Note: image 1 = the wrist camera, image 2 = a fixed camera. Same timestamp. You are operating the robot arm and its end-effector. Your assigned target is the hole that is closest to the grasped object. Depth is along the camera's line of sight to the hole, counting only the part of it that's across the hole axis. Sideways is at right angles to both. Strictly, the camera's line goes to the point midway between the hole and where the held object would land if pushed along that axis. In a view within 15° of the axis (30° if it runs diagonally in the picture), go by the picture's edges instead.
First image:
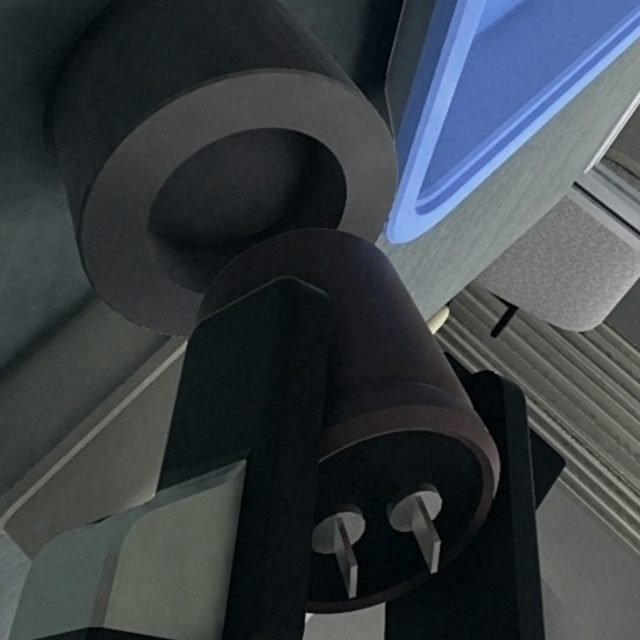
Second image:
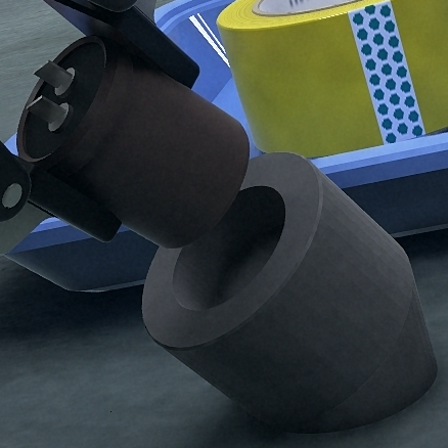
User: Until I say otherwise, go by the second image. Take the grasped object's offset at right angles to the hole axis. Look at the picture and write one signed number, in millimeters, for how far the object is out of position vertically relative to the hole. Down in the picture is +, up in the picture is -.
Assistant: -6.8 mm
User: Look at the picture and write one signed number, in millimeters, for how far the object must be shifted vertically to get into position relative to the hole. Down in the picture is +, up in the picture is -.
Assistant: +6.8 mm
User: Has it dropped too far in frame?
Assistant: No
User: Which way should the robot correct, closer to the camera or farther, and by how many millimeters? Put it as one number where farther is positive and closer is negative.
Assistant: +2.8 mm
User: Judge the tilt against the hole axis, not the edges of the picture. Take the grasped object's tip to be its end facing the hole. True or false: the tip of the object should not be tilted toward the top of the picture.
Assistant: True
